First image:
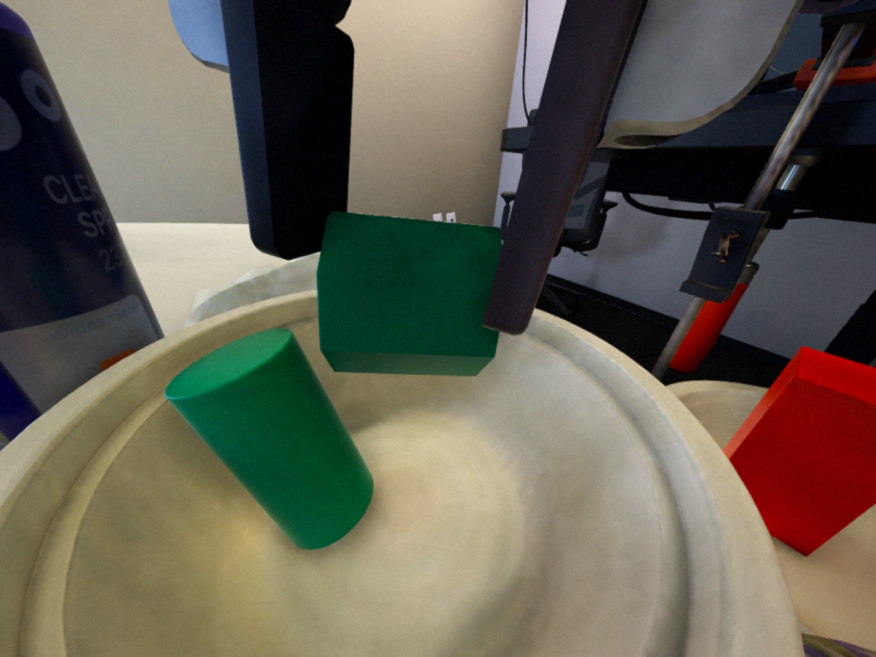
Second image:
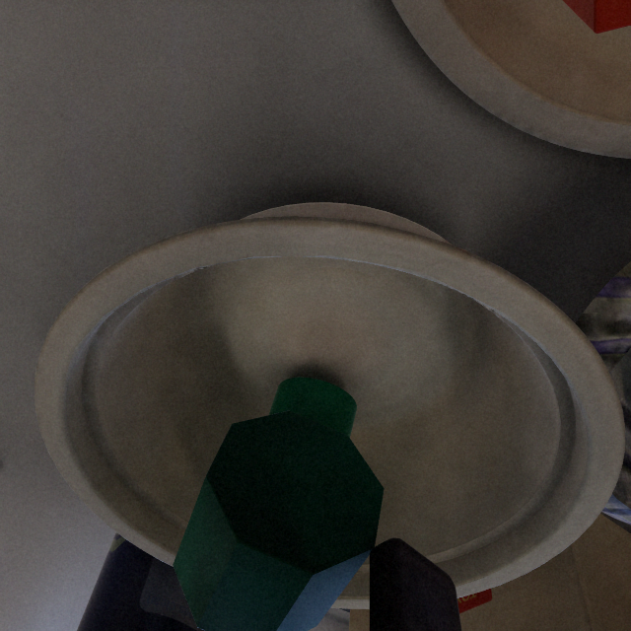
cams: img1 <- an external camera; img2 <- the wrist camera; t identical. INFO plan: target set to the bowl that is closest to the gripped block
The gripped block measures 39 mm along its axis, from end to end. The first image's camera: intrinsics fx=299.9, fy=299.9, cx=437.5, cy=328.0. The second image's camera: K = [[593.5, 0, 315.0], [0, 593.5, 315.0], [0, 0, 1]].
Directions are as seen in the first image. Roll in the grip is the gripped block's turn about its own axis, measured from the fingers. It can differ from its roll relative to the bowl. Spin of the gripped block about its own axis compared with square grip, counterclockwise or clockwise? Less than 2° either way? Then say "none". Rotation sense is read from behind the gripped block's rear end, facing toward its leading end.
Counterclockwise

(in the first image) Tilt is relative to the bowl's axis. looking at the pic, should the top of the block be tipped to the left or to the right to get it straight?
left

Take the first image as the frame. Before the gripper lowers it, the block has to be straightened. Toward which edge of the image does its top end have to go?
Left

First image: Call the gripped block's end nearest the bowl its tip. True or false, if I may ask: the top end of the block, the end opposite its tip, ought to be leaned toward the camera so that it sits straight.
True

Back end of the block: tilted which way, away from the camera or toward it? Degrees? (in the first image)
Away from the camera, 8°

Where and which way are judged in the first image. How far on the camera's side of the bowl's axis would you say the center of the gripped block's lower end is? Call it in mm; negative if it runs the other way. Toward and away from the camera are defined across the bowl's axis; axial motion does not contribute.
-6.4

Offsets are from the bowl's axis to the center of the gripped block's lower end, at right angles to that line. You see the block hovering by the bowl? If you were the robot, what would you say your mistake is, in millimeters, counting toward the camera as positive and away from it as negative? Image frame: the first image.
-6.4 mm
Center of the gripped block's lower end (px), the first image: (407, 360)
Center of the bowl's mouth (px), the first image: (398, 383)
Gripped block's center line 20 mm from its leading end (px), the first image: (411, 293)
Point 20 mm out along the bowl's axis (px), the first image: (397, 318)
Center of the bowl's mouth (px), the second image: (316, 470)
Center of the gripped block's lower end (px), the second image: (295, 468)
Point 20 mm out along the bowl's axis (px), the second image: (308, 537)
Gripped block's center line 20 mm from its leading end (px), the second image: (274, 530)
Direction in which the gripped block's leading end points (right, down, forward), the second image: [0.22, -0.53, 0.82]
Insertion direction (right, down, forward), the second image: [0.10, -0.62, 0.78]
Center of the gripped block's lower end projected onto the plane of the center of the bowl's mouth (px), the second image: (296, 459)
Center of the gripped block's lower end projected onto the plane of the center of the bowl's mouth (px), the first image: (407, 369)

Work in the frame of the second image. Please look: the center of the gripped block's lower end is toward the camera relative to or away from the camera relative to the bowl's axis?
Toward

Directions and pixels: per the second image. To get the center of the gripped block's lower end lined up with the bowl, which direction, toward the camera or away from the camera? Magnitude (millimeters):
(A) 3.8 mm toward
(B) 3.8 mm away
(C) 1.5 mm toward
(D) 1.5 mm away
B

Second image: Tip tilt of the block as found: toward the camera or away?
As found, the tip is tilted 5° away from the camera.

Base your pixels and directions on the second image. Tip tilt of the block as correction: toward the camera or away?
As correction, the tip should be tilted 5° toward the camera.
